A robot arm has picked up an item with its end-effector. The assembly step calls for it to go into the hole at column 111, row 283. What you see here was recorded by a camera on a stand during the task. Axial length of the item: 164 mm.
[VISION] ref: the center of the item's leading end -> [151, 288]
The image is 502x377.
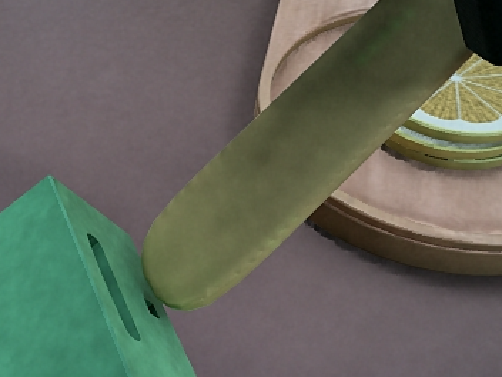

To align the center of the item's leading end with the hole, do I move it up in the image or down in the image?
up
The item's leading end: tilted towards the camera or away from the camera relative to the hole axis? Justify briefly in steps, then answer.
If it were straight, the item would be seen about 75° from end-on
It's seen about 68° from end-on
Its back end leans 75 - 68 = 7° towards the camera, so its leading end points away from the camera
Final answer: away
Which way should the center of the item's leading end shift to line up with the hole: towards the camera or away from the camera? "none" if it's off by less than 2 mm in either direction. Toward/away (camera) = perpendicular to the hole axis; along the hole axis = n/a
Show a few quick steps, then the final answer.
Leading end at [151, 288], hole at [111, 283]
Gap along the axis ≈ 2.2 mm
Pushed straight in, it lands at [142, 293]
Its miss has a component of 19.9 px away from the camera
Scale that way ≈ 1.45 px/mm
Offset = 19.9 / 1.45 = 13.7 mm
Final answer: towards
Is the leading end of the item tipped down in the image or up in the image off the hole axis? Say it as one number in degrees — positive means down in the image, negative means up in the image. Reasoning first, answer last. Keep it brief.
Leading end at [151, 288]
50 mm back along its center line: [342, 103]
If it were straight, that would be at [370, 139]
The difference has a component of 44.8 px up in the image
At about 5.61 px/mm, that's 44.8 / 5.61 = 8.0 mm
Its back end leans asin(8.0 / 50) = 9° that way, so its leading end points down in the image
Final answer: 9
